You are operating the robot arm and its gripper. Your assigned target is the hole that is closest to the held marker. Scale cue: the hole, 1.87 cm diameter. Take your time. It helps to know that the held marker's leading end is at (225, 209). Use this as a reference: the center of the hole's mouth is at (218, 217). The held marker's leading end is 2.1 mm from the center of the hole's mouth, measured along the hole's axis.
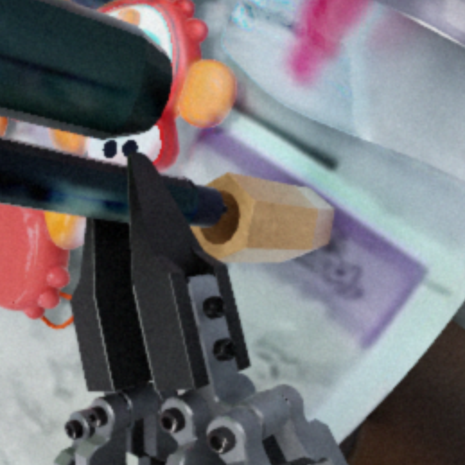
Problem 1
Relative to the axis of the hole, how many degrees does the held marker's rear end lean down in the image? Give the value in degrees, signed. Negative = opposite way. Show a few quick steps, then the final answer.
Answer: Leading end at (225, 209)
50 mm back along its center line: (99, 189)
If it were straight, that would be at (97, 191)
The difference has a component of 2.5 px up in the image
At about 3.85 px/mm, that's 2.5 / 3.85 = 0.6 mm
Its rear end leans asin(0.6 / 50) = 1° that way, so its leading end points down in the image
So: -1
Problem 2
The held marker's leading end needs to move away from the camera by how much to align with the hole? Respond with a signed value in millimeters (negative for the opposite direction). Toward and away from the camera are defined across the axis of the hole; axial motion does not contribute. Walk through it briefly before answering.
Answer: Leading end at (225, 209), hole at (218, 217)
Gap along the axis ≈ 2.1 mm
Pushed straight in, it lands at (230, 210)
Its miss has a component of 10.4 px closer to the camera
Scale that way ≈ 2.23 px/mm
Offset = 10.4 / 2.23 = 4.7 mm
So: 4.7
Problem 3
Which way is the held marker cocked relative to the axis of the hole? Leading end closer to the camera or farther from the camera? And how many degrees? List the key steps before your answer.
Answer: If it were straight, the held marker would be seen about 42° from end-on
It's seen about 41° from end-on
Its rear end leans 42 - 41 = 1° closer to the camera, so its leading end points farther from the camera
So: Farther, 1°
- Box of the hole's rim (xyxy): [199, 190, 239, 244]
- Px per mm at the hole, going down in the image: 3.0
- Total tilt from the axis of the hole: 1°
